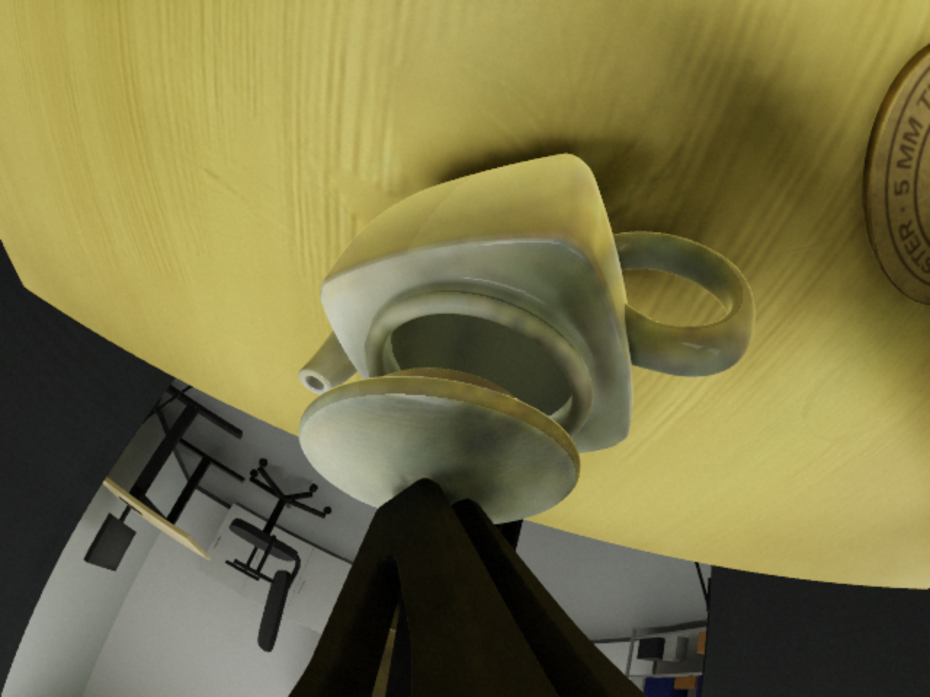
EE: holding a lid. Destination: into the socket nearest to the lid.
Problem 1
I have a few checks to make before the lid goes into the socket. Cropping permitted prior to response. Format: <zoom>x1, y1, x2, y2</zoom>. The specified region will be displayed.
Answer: <zoom>260, 200, 640, 580</zoom>
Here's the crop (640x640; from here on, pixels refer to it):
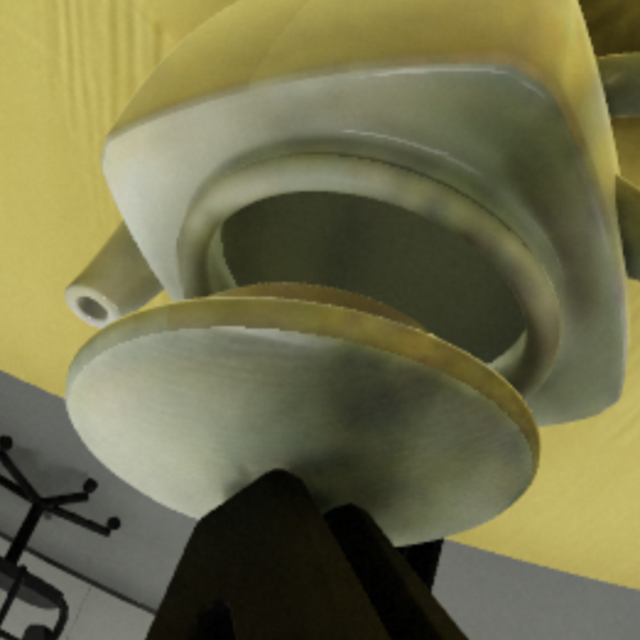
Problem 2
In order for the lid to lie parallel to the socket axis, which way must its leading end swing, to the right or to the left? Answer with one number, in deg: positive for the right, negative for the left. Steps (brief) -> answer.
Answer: Leading end at (310, 375)
10 mm back along its center line: (298, 446)
If it were straight, that would be at (285, 442)
The difference has a component of 13.8 px to the right
At about 8.57 px/mm, that's 13.8 / 8.57 = 1.6 mm
Its tail end leans asin(1.6 / 10) = 9° that way, so its leading end points to the left
Final answer: +9
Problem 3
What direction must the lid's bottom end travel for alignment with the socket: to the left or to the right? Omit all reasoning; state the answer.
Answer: Right
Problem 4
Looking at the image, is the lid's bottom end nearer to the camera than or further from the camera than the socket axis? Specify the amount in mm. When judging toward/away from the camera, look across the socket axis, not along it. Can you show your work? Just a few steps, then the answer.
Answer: Leading end at (310, 375), socket at (355, 327)
Gap along the axis ≈ 3.7 mm
Pushed straight in, it lands at (319, 352)
Its miss has a component of 35.6 px further from the camera
Scale that way ≈ 4.68 px/mm
Offset = 35.6 / 4.68 = 7.6 mm
Final answer: Further, 7.6 mm
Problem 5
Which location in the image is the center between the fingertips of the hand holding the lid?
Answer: (281, 512)
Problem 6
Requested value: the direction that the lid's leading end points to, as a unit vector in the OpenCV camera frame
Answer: [0.11, -0.73, 0.67]
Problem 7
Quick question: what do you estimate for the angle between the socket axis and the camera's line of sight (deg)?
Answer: 53 degrees
